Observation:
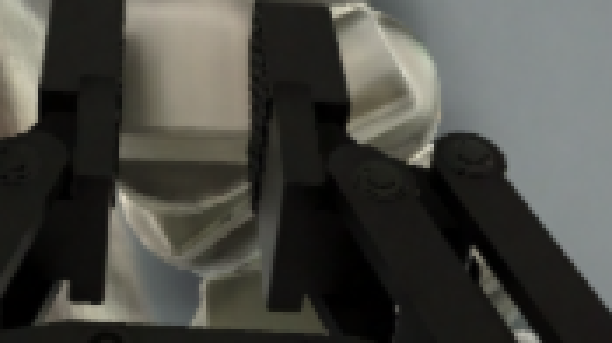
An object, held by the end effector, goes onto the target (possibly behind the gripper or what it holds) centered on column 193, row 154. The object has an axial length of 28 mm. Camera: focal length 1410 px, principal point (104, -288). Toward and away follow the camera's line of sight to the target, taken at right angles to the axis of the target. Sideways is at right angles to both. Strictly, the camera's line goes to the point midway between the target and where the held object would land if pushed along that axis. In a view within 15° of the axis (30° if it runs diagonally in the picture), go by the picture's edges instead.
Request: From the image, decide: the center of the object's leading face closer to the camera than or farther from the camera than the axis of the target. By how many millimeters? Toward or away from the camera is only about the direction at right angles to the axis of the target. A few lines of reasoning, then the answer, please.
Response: Leading end at (173, 144), target at (193, 154)
Gap along the axis ≈ 15.1 mm
Pushed straight on, it lands at (192, 184)
Its miss has a component of 26.1 px closer to the camera
Scale that way ≈ 6.77 px/mm
Offset = 26.1 / 6.77 = 3.9 mm
So: Closer, 3.9 mm
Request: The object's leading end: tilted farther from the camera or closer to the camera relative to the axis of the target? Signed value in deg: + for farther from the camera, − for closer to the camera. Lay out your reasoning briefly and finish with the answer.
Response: Leading end at (173, 144)
20 mm back along its center line: (181, 87)
If it were straight, that would be at (145, 84)
The difference has a component of 17.0 px closer to the camera
At about 7.56 px/mm, that's 17.0 / 7.56 = 2.2 mm
Its back end leans asin(2.2 / 20) = 6° that way, so its leading end points farther from the camera
So: +6
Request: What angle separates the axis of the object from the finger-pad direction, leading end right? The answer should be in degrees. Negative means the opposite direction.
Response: 0
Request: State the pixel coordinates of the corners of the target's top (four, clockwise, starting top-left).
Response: (95, 139), (212, 58), (295, 170), (173, 258)
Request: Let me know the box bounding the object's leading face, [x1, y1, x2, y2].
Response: [101, 75, 246, 218]
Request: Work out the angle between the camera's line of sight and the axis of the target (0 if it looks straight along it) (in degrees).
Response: 23°
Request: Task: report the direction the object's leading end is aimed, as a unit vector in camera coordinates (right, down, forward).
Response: [-0.01, 0.60, 0.80]
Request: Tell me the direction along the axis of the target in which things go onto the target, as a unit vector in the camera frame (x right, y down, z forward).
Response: [0.21, 0.61, 0.77]
